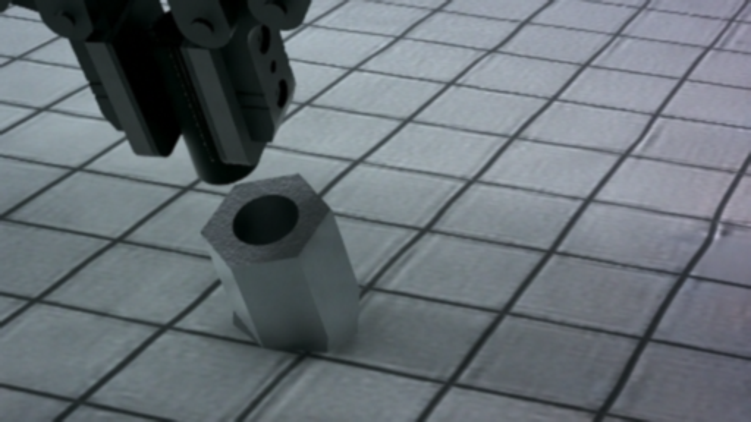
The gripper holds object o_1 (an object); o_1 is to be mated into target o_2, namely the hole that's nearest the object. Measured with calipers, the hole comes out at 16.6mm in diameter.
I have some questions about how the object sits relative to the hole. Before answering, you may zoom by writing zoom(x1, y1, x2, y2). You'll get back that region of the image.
zoom(50, 0, 390, 340)
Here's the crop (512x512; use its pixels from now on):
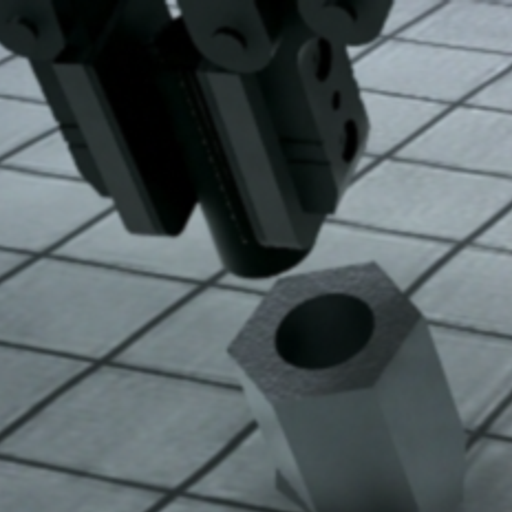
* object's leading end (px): (268, 243)
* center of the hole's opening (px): (324, 331)
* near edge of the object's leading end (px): (280, 275)
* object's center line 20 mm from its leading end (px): (232, 148)
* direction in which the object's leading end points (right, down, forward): [0.21, 0.69, 0.69]
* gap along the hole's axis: 23.4 mm
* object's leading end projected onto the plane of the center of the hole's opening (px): (307, 345)
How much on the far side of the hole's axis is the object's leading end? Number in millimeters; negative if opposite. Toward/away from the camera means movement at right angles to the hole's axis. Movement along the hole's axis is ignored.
-1.6
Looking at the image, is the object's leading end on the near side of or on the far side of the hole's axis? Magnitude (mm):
near side, 1.6 mm
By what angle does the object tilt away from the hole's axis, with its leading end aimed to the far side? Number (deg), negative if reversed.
-1
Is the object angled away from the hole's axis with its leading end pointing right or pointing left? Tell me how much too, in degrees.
left, 1 deg
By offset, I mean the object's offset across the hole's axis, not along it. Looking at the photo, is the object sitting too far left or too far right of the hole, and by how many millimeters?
Too far left, 3.3 mm
